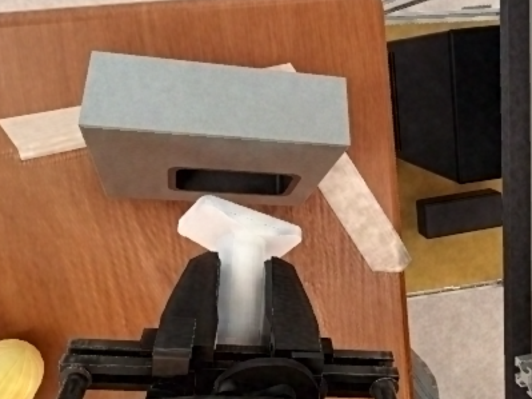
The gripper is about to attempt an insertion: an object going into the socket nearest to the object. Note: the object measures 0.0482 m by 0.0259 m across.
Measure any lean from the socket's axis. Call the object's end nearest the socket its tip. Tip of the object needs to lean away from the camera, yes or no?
No

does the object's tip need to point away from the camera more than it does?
no

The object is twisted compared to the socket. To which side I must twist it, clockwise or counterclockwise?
Counterclockwise

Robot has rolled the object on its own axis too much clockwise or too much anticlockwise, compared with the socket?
clockwise

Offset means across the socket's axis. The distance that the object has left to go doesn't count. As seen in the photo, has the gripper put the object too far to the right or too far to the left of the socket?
It has put it too far to the right.

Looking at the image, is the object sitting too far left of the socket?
No

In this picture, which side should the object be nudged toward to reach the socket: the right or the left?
It should be nudged toward the left.

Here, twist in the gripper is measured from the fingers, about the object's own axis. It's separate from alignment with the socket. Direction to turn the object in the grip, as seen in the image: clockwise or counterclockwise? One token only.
counterclockwise

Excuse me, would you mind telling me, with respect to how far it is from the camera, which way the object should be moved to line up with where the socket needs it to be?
Farther from the camera
